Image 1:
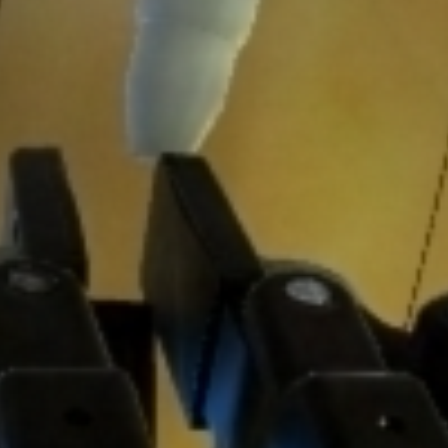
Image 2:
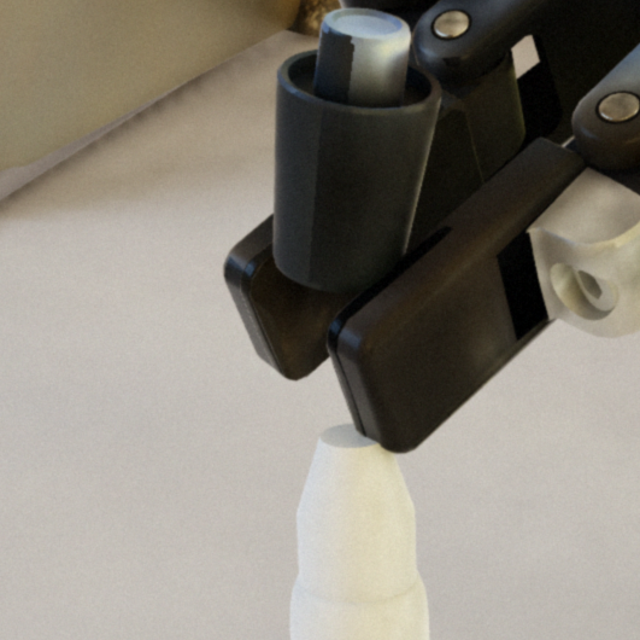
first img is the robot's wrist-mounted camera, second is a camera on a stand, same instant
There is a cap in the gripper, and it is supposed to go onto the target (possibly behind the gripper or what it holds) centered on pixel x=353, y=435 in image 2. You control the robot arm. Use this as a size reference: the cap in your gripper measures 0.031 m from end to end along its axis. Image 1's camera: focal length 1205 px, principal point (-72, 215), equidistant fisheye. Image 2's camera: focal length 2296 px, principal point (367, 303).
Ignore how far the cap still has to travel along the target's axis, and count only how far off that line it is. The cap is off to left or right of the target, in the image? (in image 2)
Left
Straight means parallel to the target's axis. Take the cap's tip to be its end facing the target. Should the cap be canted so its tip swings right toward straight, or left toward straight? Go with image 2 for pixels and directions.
Right
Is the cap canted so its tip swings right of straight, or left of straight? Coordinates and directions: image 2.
Left
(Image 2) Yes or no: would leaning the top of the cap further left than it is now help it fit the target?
yes
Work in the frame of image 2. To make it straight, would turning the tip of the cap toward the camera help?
Yes
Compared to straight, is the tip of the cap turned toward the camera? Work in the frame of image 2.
No
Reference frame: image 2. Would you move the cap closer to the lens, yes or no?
Yes
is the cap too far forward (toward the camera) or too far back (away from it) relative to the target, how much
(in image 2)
too far back, 2.9 mm
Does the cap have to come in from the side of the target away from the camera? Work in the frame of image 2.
Yes
